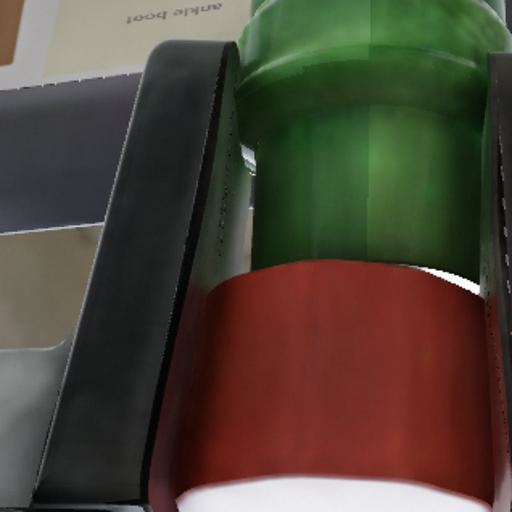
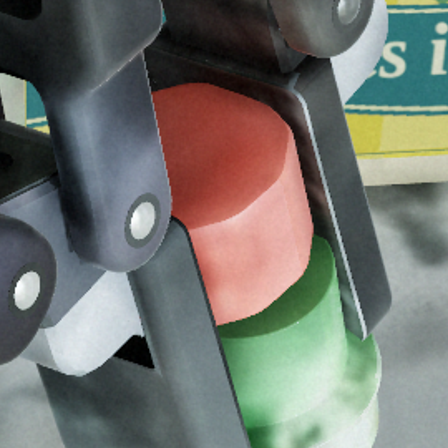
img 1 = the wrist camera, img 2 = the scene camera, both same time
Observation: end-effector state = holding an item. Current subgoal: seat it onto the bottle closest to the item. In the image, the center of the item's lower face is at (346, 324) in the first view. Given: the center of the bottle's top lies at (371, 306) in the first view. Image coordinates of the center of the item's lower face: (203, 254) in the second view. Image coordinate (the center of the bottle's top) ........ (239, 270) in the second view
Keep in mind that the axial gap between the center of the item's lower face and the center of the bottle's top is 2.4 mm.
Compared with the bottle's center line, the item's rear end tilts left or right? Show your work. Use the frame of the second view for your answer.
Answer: Leading end at (203, 254)
10 mm back along its center line: (188, 185)
If it were straight, that would be at (196, 188)
The difference has a component of 7.6 px left
At about 9.53 px/mm, that's 7.6 / 9.53 = 0.8 mm
Its rear end leans asin(0.8 / 10) = 5° that way, so its leading end points right
Answer: left
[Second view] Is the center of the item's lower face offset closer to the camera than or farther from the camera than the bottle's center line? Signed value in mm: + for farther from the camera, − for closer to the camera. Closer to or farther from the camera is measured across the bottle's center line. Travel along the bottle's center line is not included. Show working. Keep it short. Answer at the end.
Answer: The second view: leading end at (203, 254), bottle at (239, 270)
The first view: leading end at (346, 324), bottle at (371, 306)
Let g be the gap along the axis, d the offset away from the second view's camera, and s the offset to the right in the second view
s ≈ -3.6 mm
In the second view it looks 2.0 mm out along the axis: 0.7 g + 0.72 d = 2.0
In the first view it looks 1.4 mm out along the axis: 0.95 g - 0.2 d + 0.24 s = 1.4
Solving: g = 2.5 mm, d = 0.4 mm
Answer: 0.4
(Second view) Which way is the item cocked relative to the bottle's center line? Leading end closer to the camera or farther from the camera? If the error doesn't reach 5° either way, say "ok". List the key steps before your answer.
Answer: Leading end at (203, 254)
10 mm back along its center line: (188, 185)
If it were straight, that would be at (196, 188)
The difference has a component of 3.5 px farther from the camera
At about 6.72 px/mm, that's 3.5 / 6.72 = 0.5 mm
Its rear end leans asin(0.5 / 10) = 3° that way, so its leading end points closer to the camera
Answer: ok
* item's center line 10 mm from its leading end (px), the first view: (339, 457)
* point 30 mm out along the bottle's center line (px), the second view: (217, 67)
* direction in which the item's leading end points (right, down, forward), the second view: [0.18, 0.70, 0.69]
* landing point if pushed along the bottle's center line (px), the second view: (205, 270)
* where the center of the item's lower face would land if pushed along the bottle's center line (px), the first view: (348, 293)
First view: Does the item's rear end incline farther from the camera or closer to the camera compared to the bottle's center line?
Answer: closer
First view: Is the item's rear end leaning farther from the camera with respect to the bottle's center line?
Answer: no
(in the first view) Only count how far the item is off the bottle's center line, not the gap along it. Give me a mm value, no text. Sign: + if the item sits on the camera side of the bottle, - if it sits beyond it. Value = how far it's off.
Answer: 3.0
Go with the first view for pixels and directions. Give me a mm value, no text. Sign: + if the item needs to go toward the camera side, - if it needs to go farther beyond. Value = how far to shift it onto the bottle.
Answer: -3.0
